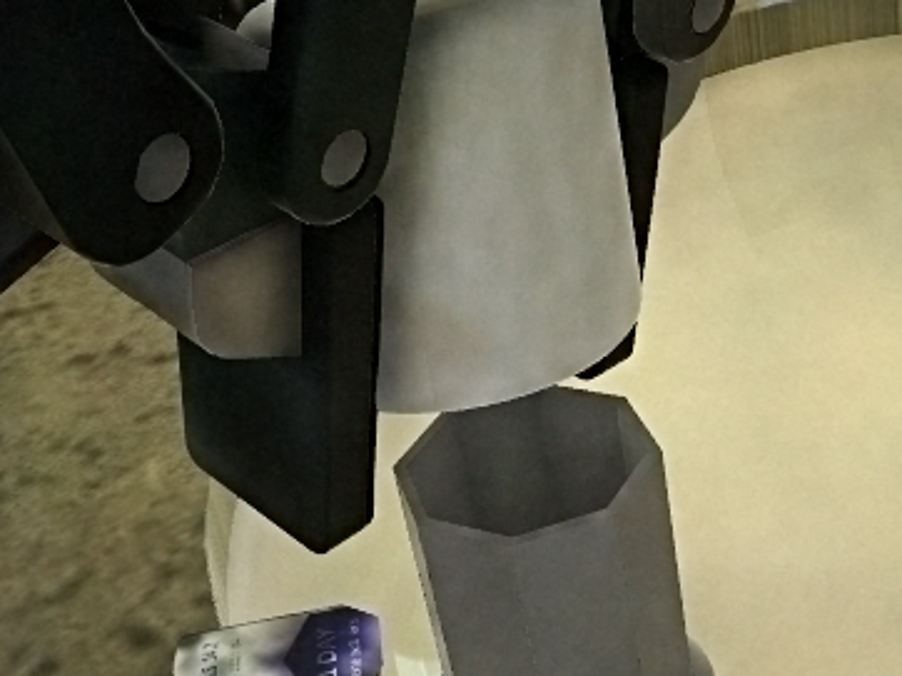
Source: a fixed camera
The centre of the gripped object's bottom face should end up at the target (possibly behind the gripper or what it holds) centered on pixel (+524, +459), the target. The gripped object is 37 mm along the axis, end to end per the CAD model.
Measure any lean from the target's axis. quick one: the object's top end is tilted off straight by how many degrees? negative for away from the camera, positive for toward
-8°
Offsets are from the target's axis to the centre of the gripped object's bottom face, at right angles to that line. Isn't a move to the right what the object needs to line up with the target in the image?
Yes
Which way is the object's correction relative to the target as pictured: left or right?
Right
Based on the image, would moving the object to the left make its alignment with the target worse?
Yes
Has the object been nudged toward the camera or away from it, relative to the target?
Toward it
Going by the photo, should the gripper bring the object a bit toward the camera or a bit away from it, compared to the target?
A bit away from the camera, 5.3 mm.
